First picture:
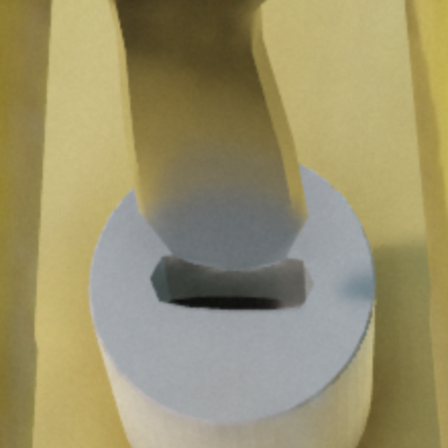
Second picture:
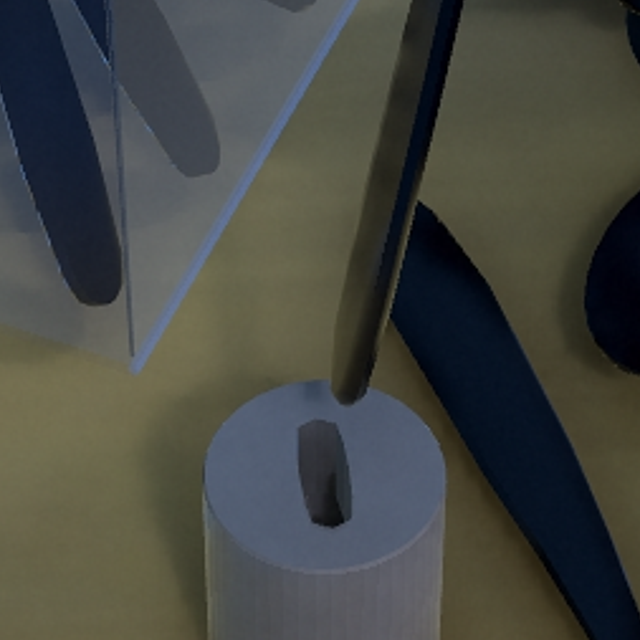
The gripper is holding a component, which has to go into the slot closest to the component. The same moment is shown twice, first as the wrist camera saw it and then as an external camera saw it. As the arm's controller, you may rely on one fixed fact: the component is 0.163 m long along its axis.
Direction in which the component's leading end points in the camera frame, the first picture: [-0.02, 0.34, 0.94]
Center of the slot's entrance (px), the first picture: [231, 281]
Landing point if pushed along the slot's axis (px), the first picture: [235, 302]
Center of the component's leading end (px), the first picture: [229, 255]

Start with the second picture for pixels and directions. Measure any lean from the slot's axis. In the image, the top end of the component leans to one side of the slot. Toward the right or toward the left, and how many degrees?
Toward the right, 9°

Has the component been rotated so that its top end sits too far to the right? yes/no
yes

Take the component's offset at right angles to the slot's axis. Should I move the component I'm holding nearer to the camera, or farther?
I should move it nearer.

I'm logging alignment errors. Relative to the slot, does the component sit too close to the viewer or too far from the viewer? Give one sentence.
It sits too far from the viewer.
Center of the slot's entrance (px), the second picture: [324, 472]

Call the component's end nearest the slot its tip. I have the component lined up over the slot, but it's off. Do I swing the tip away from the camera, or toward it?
Away from the camera.
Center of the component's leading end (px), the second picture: [343, 390]
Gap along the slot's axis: 13.9 mm
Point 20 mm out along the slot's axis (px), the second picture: [324, 359]
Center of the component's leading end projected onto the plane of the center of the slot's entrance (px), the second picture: [342, 467]
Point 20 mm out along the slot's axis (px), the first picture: [223, 209]
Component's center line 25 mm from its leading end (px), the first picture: [227, 202]

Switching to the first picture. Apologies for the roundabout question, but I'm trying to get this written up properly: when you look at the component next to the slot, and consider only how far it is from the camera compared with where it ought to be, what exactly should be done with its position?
Move it farther from the camera

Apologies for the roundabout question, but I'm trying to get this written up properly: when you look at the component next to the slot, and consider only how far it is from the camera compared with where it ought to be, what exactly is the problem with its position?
It's too close to the camera
